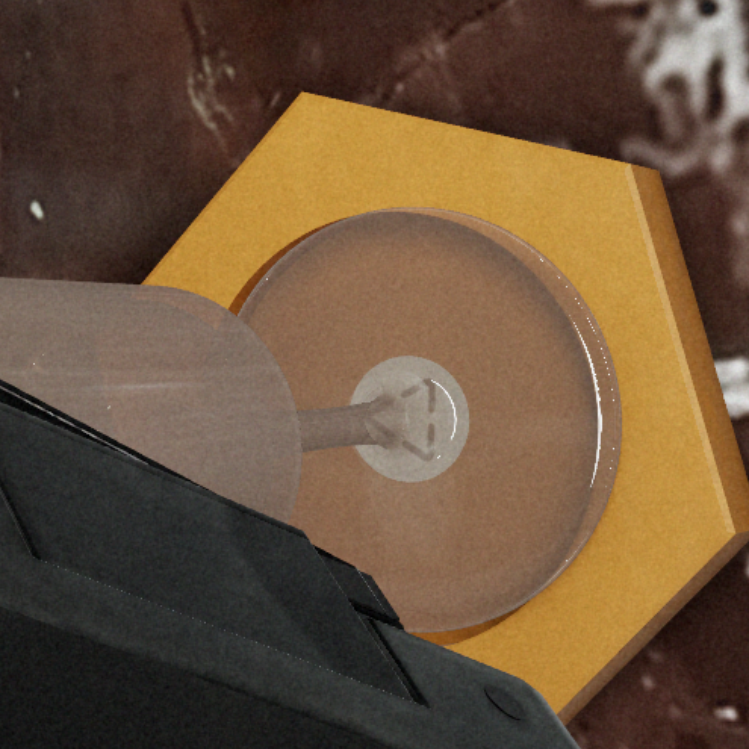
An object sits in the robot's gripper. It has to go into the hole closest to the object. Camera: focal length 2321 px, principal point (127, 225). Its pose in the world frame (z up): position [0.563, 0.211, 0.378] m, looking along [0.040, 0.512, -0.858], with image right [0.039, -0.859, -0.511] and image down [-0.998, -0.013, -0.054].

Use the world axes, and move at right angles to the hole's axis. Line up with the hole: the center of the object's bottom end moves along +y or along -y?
+y
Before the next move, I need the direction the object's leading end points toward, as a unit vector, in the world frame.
[0.01, 0.10, -1.00]
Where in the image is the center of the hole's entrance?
(387, 430)
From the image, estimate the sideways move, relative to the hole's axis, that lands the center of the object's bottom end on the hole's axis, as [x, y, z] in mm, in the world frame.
[-2.5, 6.8, 0.0]
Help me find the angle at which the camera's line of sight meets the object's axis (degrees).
18°
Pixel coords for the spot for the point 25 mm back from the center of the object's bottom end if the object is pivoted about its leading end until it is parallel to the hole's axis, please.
(347, 421)
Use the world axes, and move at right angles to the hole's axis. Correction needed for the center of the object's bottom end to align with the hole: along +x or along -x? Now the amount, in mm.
-x, 2.5 mm
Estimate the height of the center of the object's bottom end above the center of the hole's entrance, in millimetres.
5.5 mm
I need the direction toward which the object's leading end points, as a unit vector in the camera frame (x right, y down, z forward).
[0.43, 0.04, 0.90]
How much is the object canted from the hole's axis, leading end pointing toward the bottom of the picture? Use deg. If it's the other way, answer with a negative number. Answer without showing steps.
-1
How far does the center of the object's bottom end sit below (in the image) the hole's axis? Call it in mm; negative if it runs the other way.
-1.8
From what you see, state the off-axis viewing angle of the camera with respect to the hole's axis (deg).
24°
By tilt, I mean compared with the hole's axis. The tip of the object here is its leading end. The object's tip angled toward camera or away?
away
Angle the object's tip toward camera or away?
toward
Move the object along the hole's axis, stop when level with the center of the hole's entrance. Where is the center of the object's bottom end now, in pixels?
(425, 417)
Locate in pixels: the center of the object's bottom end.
(412, 418)
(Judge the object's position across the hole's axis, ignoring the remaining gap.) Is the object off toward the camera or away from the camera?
toward the camera
